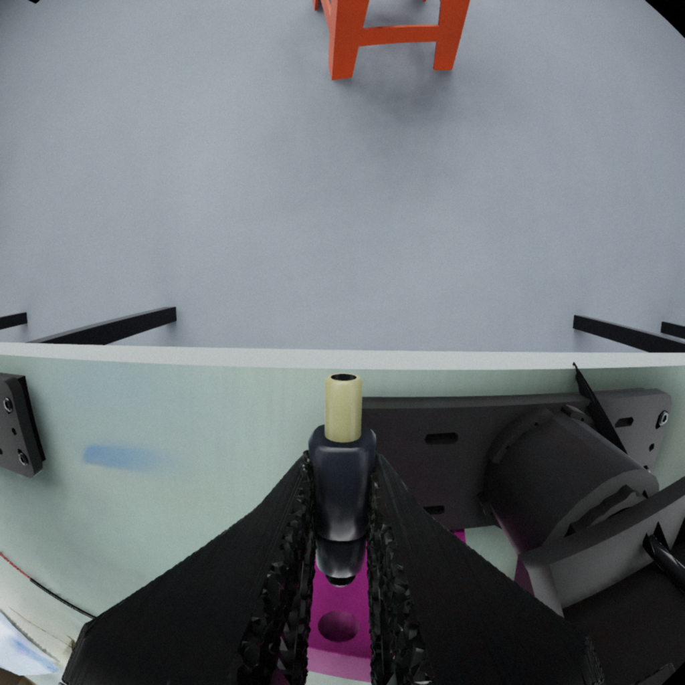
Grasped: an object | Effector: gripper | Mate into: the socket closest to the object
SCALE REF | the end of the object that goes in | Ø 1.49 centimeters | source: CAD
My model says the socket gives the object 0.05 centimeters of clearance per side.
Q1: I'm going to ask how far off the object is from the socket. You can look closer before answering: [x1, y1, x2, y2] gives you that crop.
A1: [170, 430, 420, 680]
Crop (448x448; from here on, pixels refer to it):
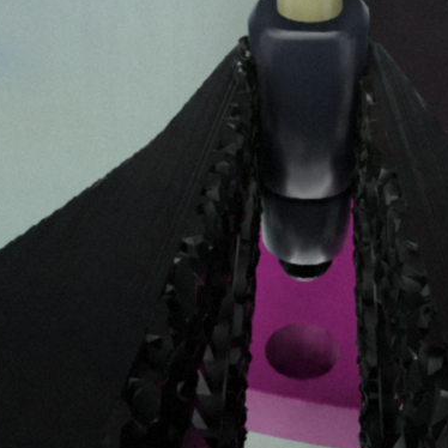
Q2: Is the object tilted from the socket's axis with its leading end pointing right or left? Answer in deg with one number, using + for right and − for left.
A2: +1
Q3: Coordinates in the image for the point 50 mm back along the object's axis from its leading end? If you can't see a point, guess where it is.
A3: (309, 25)
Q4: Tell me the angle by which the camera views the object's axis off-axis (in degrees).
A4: 42°
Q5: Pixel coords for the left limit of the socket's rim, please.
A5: (264, 348)
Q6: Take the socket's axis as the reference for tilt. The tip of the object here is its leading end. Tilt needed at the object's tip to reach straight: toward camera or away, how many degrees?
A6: Away, 2°
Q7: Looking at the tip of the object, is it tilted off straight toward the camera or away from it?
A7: Toward
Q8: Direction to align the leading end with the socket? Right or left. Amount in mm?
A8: right, 0.1 mm
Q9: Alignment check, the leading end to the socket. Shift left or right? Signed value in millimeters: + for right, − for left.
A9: +0.1
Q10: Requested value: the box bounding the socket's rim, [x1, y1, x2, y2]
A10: [264, 323, 339, 379]
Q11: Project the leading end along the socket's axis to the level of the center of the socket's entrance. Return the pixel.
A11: (301, 361)
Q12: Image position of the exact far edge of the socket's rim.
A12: (303, 322)
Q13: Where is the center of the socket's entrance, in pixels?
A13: (302, 350)
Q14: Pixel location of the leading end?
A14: (305, 265)
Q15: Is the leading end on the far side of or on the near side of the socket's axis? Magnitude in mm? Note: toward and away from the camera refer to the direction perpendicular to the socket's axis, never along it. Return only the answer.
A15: near side, 3.0 mm
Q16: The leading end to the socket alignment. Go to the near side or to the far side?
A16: far side
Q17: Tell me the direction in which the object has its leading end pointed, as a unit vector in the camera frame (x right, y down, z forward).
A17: [-0.01, 0.99, 0.17]
